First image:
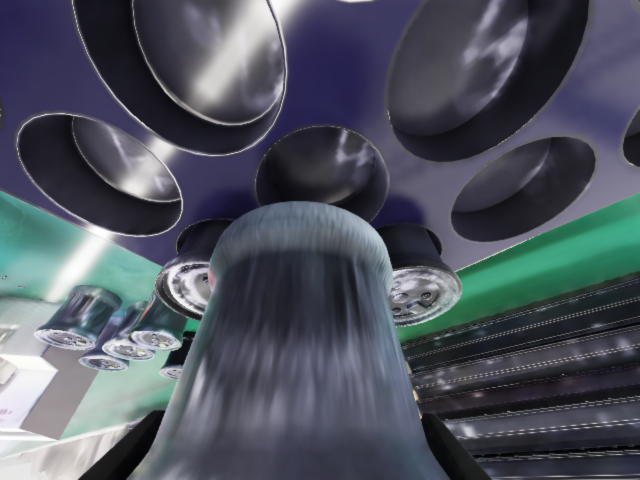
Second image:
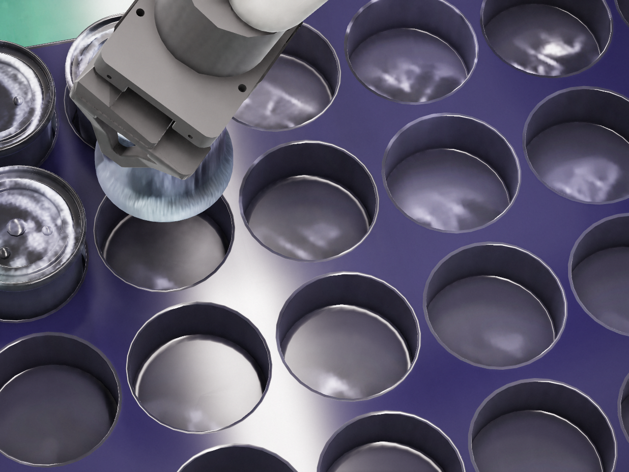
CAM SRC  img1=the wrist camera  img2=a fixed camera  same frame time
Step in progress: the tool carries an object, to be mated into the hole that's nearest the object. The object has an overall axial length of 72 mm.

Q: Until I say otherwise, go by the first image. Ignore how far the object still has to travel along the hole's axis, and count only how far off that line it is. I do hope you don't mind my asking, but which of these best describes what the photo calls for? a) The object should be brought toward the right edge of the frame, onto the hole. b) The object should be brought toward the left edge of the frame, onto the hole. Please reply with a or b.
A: a
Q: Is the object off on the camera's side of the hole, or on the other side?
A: the other side
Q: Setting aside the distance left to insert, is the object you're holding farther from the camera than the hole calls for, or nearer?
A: Farther
